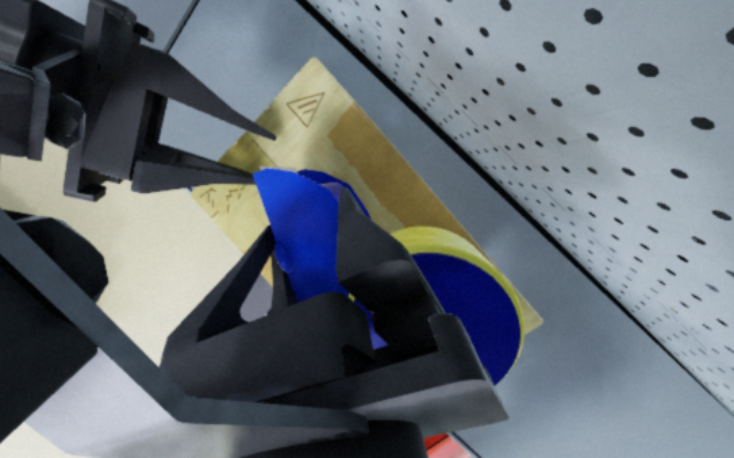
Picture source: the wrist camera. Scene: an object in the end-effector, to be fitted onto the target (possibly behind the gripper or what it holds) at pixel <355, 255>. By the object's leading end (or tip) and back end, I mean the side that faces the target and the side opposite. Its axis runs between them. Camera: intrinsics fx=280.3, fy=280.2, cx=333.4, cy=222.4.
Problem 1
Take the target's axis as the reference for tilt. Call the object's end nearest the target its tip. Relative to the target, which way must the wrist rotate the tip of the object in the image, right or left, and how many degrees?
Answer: Left, 4 degrees
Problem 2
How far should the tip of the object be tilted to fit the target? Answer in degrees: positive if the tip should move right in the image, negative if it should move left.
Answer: -4°
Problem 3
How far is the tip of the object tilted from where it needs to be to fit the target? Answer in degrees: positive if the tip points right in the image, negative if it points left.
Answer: +4°
